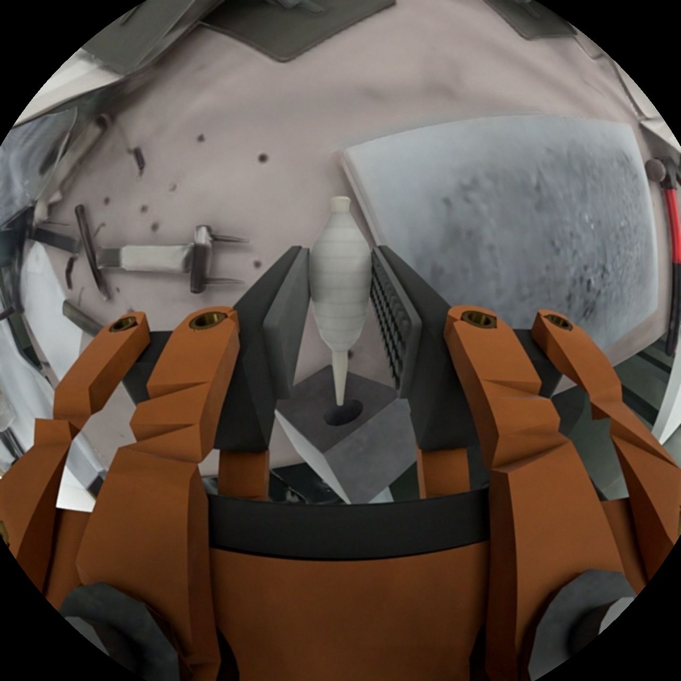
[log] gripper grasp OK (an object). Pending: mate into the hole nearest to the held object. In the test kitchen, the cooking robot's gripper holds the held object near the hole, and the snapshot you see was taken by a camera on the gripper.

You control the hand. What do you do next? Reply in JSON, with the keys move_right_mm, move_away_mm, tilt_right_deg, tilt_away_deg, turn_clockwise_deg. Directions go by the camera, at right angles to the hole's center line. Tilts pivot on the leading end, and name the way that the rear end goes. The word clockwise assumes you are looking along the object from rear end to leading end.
{"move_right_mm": -0.1, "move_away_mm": -0.8, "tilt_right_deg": -19, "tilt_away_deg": 5, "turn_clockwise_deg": 0}
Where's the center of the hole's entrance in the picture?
[343, 412]
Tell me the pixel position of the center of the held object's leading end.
[339, 403]
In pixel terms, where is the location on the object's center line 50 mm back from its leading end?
[340, 298]
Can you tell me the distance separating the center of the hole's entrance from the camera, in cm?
13.0 cm
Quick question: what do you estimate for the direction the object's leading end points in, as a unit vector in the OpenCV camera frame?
[0.00, 0.93, 0.36]
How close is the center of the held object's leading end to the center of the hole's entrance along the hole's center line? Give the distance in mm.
4 mm
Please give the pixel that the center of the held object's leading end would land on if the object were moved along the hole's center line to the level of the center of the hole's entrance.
[343, 411]
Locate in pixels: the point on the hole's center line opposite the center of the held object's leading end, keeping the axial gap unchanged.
[340, 404]
